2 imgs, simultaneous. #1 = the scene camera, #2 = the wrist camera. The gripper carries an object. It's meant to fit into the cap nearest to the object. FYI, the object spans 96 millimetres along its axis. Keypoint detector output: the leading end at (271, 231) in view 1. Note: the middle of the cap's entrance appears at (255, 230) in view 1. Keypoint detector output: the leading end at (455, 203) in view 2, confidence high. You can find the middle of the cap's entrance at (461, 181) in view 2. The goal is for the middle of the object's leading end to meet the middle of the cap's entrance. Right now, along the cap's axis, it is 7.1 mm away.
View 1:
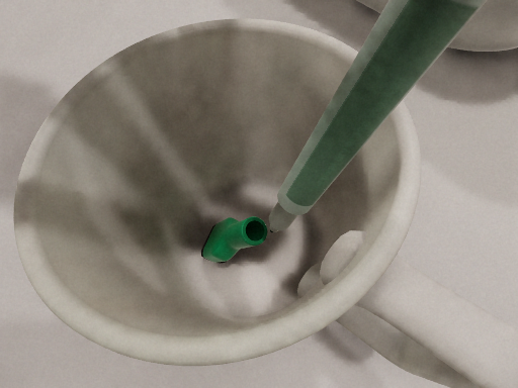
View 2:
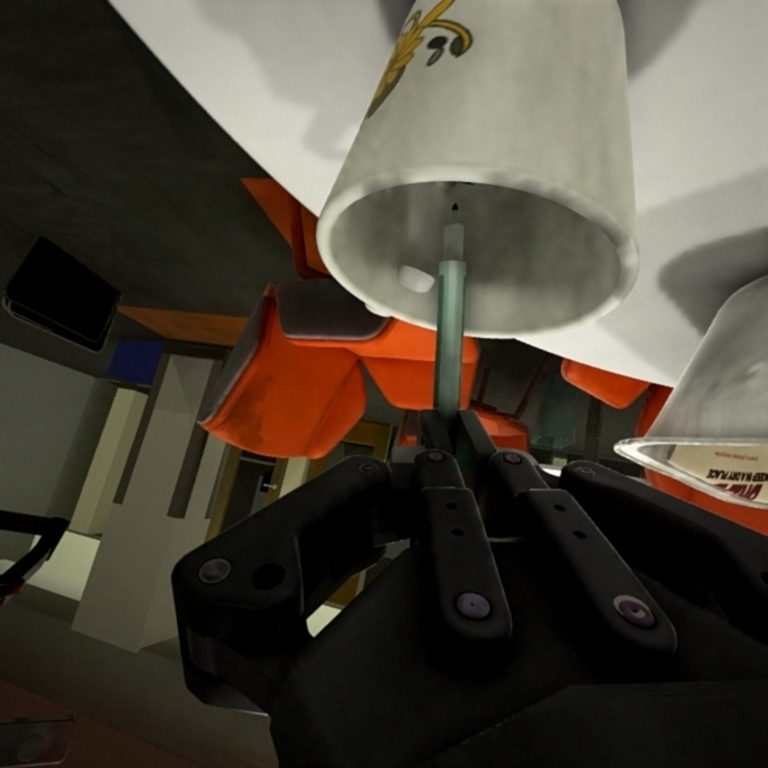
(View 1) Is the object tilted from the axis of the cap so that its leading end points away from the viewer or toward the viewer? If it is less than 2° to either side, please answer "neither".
Away
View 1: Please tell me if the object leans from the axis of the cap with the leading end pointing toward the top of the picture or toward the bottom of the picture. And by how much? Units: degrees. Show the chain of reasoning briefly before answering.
Leading end at (271, 231)
50 mm back along its center line: (347, 124)
If it were straight, that would be at (398, 196)
The difference has a component of 84.6 px toward the top of the picture
At about 5.32 px/mm, that's 84.6 / 5.32 = 15.9 mm
Its tail end leans asin(15.9 / 50) = 19° that way, so its leading end points toward the bottom of the picture
So: 19° down
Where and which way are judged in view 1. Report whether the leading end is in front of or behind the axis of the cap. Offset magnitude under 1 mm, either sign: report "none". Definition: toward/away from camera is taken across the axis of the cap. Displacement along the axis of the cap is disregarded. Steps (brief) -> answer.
View 1: leading end at (271, 231), cap at (255, 230)
View 2: leading end at (455, 203), cap at (461, 181)
Let g be the gap along the axis, d the offset away from view 1's camera, and s the offset downward in view 1
s ≈ 1.8 mm
In view 1 it looks 5.1 mm out along the axis: 0.43 g + 0.9 d - 0.02 s = 5.1
In view 2 it looks 7.4 mm out along the axis: 0.99 g + 0.1 d + 0.07 s = 7.4
Solving: g = 7.1 mm, d = 2.3 mm
So: Behind
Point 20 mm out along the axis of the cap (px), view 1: (283, 221)
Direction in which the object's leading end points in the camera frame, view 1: [-0.26, 0.52, 0.82]
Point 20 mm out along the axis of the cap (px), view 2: (446, 239)
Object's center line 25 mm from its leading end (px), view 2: (452, 273)
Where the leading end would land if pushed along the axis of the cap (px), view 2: (460, 182)
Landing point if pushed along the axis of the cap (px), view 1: (262, 234)
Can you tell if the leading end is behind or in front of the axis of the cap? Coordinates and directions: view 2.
Behind
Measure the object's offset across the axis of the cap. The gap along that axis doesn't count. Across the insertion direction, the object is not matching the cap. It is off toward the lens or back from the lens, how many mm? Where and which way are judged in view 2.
Back from the lens, 2.9 mm.
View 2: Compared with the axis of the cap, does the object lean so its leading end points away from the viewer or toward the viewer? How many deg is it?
14° away
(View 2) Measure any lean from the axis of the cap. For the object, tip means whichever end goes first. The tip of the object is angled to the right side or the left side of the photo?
It is angled to the left side.
